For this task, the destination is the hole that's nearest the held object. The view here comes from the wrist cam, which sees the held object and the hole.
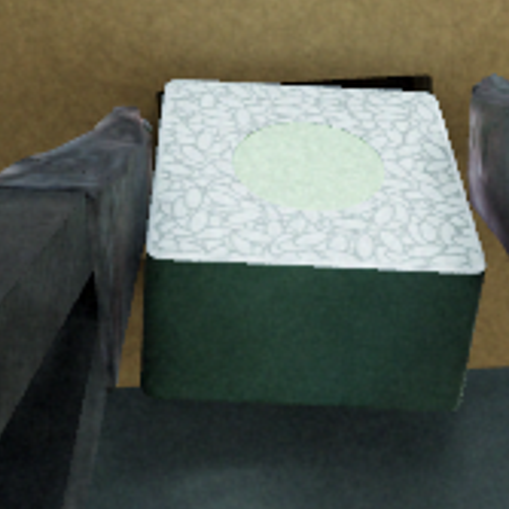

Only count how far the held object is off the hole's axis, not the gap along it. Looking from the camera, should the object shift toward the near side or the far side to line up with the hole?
Far side
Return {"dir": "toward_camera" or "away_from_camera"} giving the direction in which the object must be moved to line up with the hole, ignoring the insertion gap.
{"dir": "away_from_camera"}
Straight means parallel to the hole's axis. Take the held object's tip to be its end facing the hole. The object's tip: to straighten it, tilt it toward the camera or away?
Toward, by 3°.
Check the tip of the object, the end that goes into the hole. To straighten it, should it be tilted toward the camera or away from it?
Toward the camera
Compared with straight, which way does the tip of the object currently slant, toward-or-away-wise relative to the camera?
Away from the camera
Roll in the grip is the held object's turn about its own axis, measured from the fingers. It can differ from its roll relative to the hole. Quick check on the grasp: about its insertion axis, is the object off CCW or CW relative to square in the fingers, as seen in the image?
CW
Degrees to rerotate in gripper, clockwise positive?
-7°
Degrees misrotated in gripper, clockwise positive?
+7°
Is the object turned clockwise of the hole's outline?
Yes.
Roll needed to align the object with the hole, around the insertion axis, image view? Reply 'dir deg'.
ccw 8
